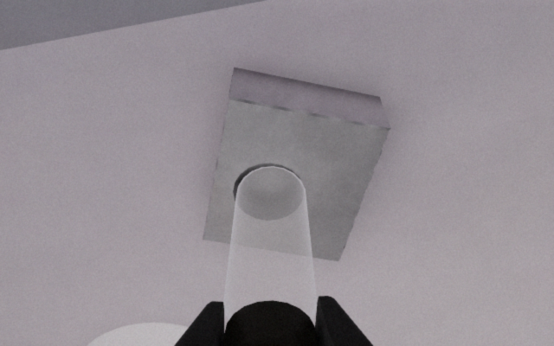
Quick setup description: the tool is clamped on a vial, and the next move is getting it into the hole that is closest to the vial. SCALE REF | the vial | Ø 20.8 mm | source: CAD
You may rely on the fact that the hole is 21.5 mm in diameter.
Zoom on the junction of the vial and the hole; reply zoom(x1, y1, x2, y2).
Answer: zoom(120, 56, 410, 346)
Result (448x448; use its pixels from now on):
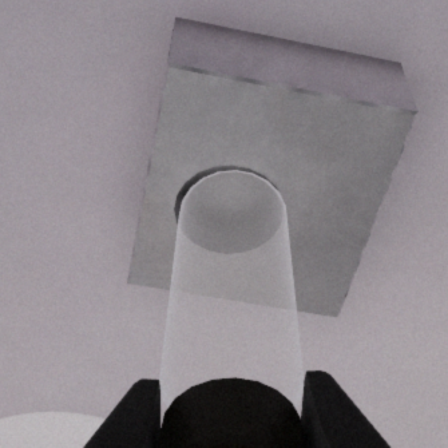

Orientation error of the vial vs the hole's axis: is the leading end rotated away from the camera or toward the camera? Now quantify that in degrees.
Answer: Away, 6 degrees

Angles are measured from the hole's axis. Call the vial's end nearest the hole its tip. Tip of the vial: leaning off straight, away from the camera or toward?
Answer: Away

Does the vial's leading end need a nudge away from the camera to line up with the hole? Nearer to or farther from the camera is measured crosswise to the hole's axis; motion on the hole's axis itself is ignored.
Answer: Yes
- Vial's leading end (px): (233, 214)
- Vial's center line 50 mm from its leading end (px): (231, 393)
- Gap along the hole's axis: 1.9 mm
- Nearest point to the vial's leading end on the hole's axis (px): (229, 217)
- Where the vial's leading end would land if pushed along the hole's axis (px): (233, 208)
